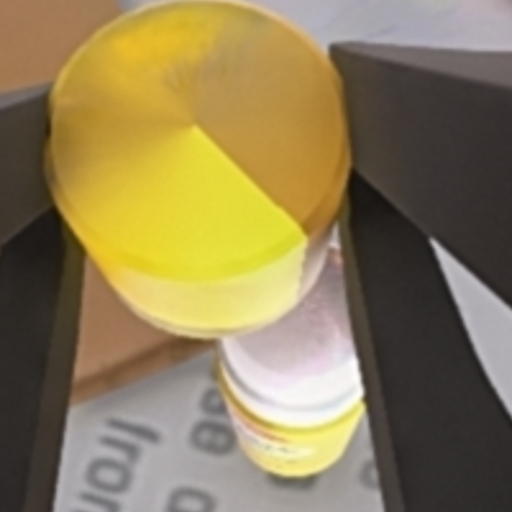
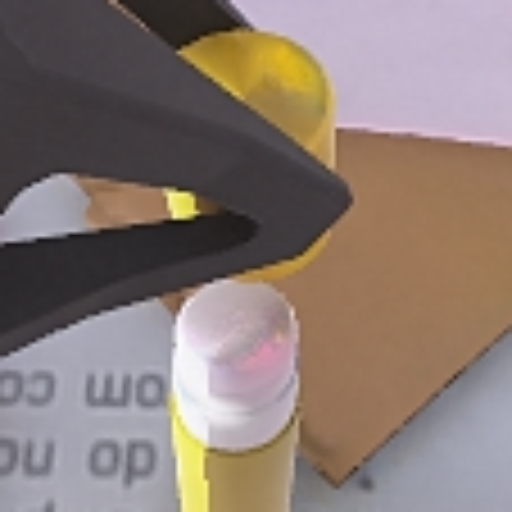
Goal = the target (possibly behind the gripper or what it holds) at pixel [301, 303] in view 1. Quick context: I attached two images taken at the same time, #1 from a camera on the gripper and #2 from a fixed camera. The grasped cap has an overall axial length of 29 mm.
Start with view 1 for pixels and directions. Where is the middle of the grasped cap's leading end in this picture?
[211, 224]
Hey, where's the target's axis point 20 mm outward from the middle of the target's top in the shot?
[303, 250]
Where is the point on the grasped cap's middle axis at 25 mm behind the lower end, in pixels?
[198, 143]
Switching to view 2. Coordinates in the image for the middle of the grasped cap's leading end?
[254, 211]
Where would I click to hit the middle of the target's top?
[237, 317]
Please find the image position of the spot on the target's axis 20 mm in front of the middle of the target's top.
[238, 250]
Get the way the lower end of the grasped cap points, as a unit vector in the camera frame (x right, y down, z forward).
[-0.03, 0.50, 0.87]
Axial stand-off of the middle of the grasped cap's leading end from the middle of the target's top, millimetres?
15.1 mm
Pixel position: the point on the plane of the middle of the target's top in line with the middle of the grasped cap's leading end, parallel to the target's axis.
[252, 263]
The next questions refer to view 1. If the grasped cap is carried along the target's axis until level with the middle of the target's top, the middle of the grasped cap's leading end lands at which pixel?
[220, 267]
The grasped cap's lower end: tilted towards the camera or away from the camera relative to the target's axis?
Away
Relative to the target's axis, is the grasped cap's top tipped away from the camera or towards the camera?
Towards
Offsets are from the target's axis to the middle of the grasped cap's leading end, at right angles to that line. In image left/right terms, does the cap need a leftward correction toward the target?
No
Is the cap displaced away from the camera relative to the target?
Yes
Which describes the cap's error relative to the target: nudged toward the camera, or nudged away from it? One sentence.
It's nudged away from the camera.
